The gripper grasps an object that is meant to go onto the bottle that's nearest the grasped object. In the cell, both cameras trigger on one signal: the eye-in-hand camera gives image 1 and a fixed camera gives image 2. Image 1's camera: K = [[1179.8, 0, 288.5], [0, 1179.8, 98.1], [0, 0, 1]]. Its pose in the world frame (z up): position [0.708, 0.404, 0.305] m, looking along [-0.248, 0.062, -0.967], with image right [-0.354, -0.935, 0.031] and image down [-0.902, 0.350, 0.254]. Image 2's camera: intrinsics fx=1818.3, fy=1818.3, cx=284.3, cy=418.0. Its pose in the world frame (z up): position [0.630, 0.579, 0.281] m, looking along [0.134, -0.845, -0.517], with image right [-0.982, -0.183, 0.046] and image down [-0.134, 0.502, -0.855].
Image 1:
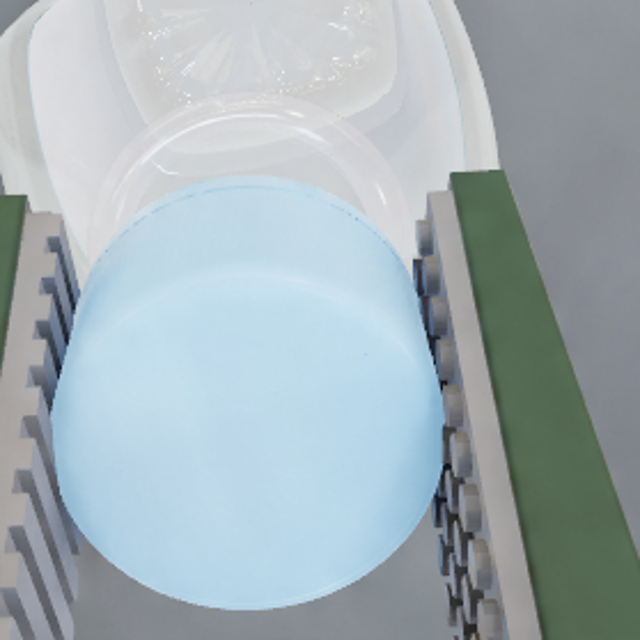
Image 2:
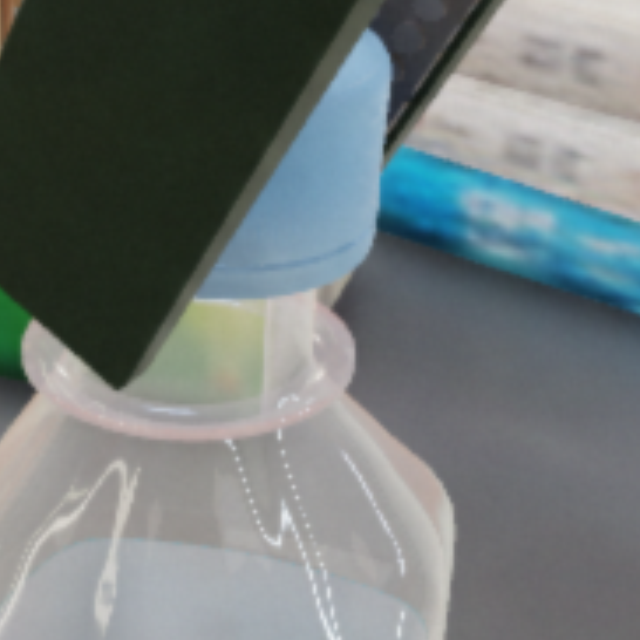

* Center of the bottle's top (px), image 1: (250, 252)
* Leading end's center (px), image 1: (249, 333)
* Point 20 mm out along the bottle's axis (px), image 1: (250, 340)
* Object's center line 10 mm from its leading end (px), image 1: (249, 391)
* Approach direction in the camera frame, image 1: [-0.03, -0.25, 0.97]
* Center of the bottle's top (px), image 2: (189, 341)
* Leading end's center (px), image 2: (211, 223)
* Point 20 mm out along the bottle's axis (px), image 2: (193, 157)
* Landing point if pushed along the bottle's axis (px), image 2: (207, 348)
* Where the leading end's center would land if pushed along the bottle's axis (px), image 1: (249, 273)
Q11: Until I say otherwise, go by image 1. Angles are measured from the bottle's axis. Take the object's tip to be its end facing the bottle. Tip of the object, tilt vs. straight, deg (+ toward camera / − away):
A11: 3°
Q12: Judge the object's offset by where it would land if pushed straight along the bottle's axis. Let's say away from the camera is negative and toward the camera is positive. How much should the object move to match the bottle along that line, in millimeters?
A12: +2 mm
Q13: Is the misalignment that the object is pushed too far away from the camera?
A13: Yes
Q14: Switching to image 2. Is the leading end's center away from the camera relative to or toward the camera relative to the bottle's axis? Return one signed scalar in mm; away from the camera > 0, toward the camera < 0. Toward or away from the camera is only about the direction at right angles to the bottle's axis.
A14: -1
